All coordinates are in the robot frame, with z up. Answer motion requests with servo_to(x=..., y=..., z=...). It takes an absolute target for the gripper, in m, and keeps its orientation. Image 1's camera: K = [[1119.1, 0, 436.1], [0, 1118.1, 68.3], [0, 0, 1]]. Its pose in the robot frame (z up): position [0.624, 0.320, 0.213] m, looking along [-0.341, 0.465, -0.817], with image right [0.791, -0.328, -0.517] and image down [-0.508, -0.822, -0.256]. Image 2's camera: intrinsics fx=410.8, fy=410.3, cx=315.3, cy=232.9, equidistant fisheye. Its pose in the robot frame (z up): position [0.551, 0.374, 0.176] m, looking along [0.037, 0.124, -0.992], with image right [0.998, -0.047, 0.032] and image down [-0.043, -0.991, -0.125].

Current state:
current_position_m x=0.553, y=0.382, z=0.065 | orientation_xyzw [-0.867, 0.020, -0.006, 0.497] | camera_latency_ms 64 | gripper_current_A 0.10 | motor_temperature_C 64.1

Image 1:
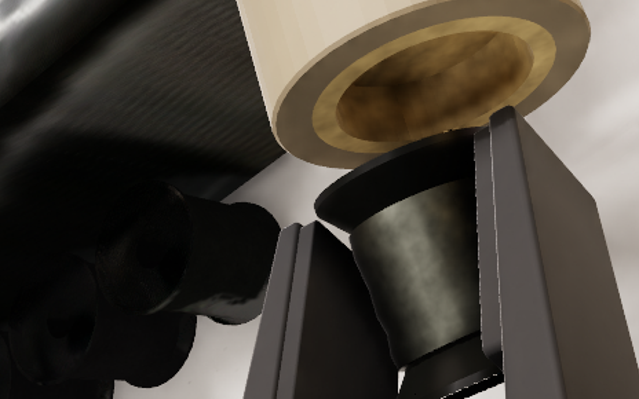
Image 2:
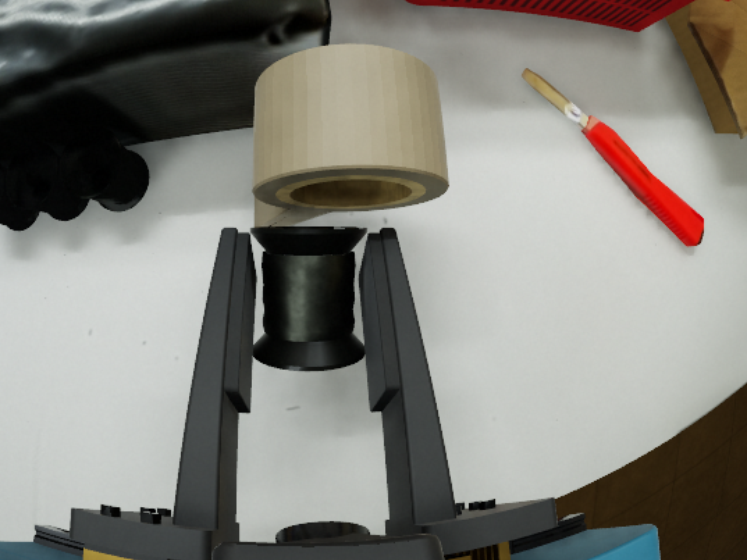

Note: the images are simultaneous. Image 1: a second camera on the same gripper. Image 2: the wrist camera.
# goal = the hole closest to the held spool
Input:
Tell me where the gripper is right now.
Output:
x=0.553, y=0.382, z=0.065

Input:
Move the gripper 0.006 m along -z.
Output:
servo_to(x=0.553, y=0.382, z=0.059)

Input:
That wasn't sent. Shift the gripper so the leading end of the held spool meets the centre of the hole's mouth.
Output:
servo_to(x=0.564, y=0.389, z=0.069)
